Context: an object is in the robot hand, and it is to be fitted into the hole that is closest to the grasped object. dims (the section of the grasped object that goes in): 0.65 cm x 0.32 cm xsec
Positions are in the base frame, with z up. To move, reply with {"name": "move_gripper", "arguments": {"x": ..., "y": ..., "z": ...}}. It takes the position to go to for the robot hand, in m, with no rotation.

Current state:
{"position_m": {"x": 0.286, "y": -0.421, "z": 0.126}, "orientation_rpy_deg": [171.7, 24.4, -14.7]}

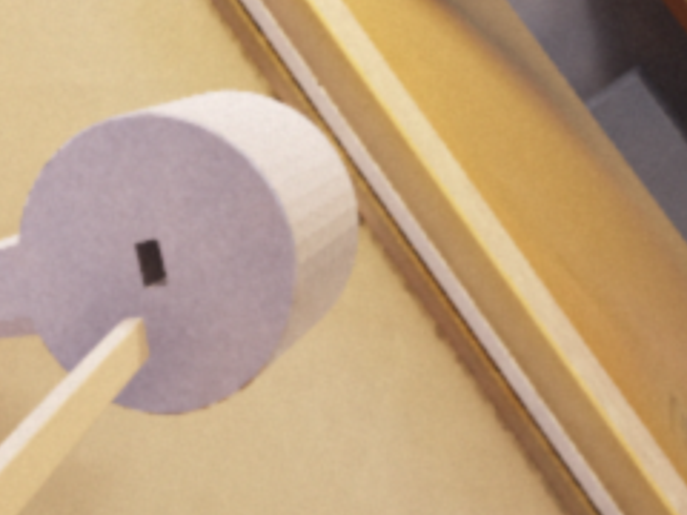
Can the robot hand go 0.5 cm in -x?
{"name": "move_gripper", "arguments": {"x": 0.281, "y": -0.421, "z": 0.126}}
